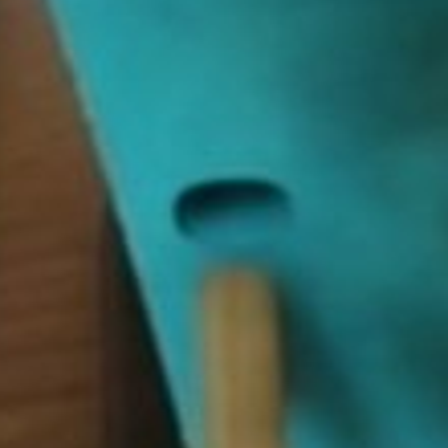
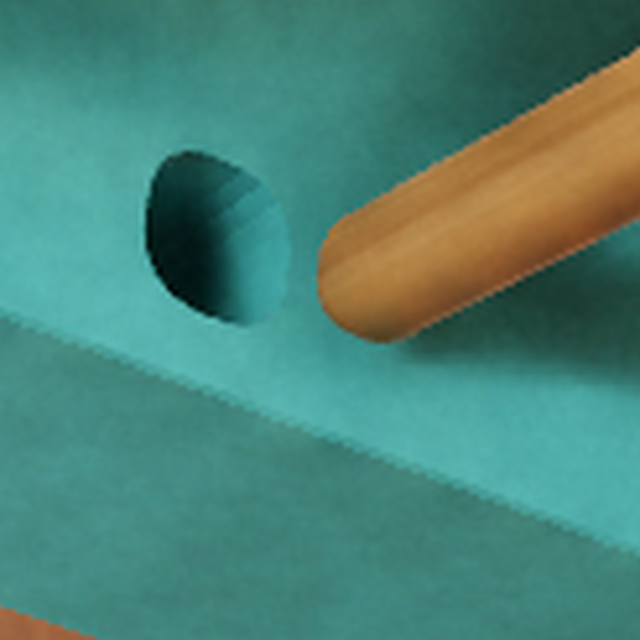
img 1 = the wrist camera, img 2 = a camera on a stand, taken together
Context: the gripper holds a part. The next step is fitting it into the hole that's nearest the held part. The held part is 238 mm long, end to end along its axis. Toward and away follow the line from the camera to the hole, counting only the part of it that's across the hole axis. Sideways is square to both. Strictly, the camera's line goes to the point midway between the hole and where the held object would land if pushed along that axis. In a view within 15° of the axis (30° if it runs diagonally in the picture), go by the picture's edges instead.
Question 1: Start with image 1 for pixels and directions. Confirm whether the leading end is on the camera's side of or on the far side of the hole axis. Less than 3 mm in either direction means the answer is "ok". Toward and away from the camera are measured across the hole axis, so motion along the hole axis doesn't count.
far side

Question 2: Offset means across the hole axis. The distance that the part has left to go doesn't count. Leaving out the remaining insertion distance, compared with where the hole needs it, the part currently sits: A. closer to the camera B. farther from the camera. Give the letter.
B

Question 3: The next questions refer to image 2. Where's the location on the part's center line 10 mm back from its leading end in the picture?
(467, 227)

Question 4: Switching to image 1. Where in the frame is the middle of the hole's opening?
(232, 212)

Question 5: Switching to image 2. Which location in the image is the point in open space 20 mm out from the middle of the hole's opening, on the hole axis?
(426, 94)

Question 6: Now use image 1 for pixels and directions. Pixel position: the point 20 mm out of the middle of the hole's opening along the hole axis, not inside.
(246, 374)

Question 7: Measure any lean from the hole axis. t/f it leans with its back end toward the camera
false

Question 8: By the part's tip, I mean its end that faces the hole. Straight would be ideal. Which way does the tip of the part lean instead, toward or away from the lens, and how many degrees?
Toward the lens, 4°

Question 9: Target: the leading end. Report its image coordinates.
(234, 277)

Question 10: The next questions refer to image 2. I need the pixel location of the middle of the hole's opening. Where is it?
(218, 238)

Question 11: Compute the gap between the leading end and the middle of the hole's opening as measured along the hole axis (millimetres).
1

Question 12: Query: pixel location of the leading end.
(354, 288)

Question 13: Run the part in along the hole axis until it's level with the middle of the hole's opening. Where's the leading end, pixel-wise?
(340, 297)

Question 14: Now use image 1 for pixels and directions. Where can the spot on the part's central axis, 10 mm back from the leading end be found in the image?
(238, 356)

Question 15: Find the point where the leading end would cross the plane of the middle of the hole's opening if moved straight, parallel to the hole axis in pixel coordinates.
(233, 267)

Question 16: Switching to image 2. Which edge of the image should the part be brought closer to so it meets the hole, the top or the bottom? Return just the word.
top

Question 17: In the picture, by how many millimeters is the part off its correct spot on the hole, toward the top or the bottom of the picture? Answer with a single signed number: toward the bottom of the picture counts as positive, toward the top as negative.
+7 mm

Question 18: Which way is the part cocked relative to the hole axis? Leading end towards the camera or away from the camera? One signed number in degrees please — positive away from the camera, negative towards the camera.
-2

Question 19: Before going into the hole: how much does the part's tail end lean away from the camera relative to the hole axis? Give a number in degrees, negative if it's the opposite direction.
2
